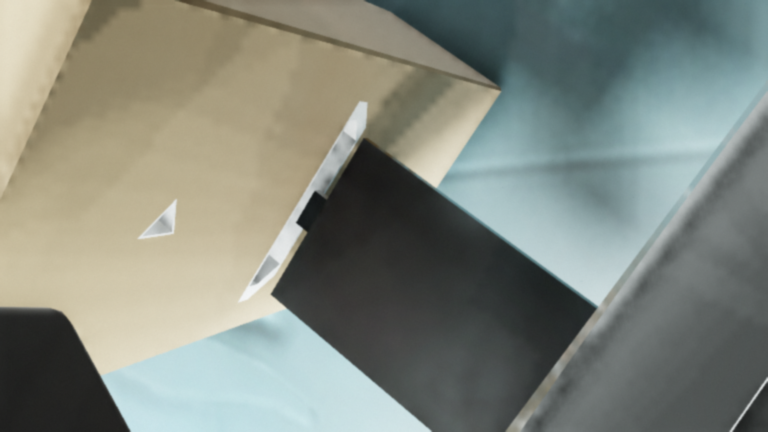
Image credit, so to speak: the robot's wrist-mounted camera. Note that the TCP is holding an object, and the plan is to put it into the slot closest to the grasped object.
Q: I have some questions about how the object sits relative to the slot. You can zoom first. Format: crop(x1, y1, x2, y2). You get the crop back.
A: crop(200, 42, 590, 432)
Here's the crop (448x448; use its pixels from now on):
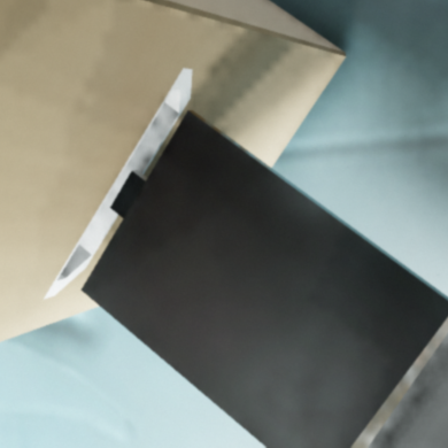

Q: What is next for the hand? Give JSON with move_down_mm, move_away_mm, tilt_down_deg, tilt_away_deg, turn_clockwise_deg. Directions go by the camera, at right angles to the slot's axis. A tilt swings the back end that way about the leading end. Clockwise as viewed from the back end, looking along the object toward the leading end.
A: {"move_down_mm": -0.1, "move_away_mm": 0.0, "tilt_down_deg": 1, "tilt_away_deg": 0, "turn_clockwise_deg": 0}

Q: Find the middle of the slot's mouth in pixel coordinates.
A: (123, 187)

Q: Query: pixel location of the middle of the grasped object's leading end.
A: (123, 188)

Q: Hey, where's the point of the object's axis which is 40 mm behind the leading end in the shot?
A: (370, 382)

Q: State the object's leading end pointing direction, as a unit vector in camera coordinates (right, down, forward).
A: [-0.76, -0.58, 0.28]

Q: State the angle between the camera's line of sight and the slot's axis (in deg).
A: 69°

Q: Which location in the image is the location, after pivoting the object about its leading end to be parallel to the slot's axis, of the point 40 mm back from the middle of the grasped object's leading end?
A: (366, 387)

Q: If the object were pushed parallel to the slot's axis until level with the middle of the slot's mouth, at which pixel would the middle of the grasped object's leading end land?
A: (123, 188)
